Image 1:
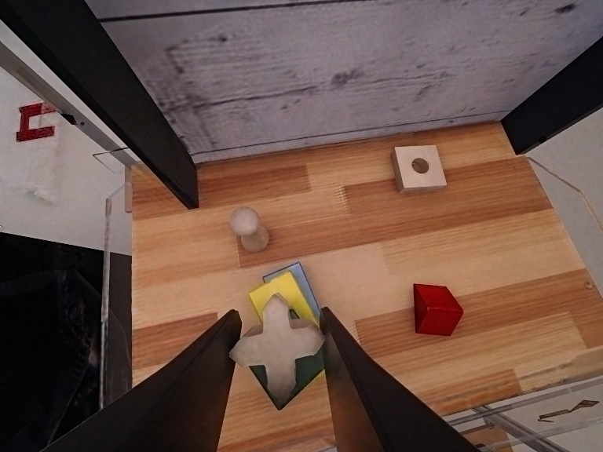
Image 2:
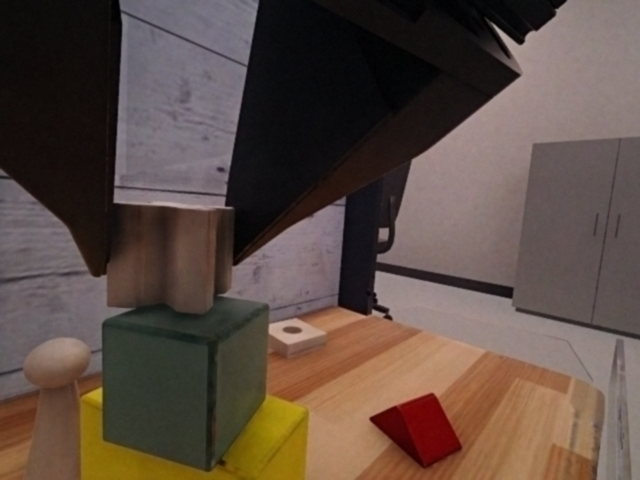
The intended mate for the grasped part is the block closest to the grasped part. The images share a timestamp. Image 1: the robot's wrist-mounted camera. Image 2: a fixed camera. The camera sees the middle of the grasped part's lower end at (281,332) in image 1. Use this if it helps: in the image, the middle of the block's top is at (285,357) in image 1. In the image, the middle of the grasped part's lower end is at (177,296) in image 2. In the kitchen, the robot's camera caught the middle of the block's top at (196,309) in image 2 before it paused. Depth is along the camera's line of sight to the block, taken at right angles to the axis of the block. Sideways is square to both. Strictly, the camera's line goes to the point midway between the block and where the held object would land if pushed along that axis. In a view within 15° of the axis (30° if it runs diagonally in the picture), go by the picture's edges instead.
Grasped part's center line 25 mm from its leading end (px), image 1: (277,346)
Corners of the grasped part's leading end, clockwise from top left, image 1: (277,291), (319,325), (285,376), (241,339)
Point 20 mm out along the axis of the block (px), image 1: (285,372)
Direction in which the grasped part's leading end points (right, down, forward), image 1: [-0.04, 0.25, 0.97]
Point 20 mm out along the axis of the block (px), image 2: (199,231)
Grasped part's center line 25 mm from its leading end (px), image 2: (179,205)
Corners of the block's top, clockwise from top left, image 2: (98,318), (184,289), (271,302), (213,340)
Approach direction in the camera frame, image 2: [-0.07, 0.99, 0.10]
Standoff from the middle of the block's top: 0.9 mm
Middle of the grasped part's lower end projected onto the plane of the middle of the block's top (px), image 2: (176,299)
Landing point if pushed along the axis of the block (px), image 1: (281,331)

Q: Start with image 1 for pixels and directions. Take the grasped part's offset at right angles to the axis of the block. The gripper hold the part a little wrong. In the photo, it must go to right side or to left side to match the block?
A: Right side

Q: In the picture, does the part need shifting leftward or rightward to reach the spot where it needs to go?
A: It needs shifting rightward.

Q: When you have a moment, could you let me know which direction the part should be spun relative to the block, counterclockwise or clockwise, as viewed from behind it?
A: Clockwise

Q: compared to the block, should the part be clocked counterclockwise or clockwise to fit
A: clockwise

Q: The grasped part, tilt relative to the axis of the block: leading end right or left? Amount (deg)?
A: Right, 0.5°

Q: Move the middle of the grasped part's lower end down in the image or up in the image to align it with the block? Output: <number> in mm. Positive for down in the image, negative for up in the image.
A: 10.2

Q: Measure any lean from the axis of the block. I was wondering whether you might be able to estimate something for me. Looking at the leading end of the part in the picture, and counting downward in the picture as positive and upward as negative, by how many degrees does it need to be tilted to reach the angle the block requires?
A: +1.5°

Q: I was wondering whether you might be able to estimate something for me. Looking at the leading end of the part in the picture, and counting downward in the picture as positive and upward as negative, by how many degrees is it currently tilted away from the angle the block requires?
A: -1.5°
